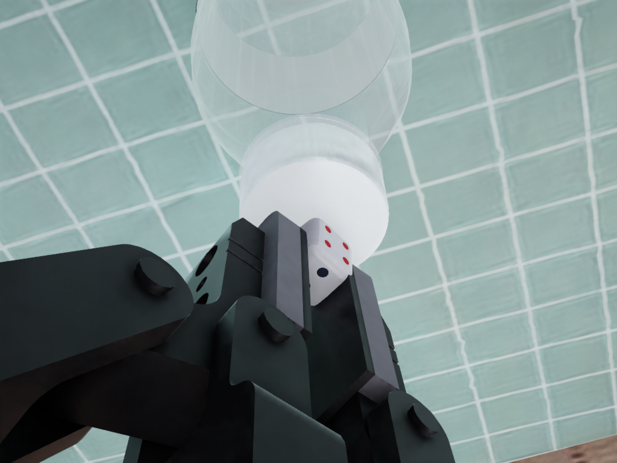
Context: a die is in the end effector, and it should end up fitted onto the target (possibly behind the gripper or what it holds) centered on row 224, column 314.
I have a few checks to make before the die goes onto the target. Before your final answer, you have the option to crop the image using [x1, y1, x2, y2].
[150, 80, 440, 370]
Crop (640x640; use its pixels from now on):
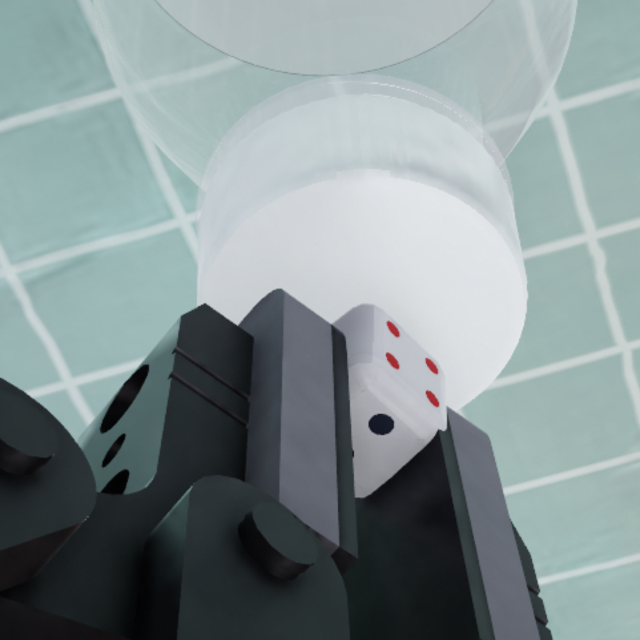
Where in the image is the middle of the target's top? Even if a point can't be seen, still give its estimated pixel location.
(363,317)
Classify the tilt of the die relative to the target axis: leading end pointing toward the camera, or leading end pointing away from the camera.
Away
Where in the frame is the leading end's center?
(364,364)
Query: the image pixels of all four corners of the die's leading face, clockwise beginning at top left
(275,359), (368,287), (453,369), (360,436)
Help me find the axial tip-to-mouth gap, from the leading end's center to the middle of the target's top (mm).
3.9 mm
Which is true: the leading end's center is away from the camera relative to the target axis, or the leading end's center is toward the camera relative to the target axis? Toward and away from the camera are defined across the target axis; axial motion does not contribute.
Away
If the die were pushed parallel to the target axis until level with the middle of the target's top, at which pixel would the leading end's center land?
(362,337)
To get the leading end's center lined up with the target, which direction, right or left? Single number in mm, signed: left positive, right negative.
-0.3
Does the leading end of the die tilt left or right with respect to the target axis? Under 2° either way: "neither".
Right
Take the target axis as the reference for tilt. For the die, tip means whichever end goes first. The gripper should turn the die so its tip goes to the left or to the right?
So the tip goes to the left.
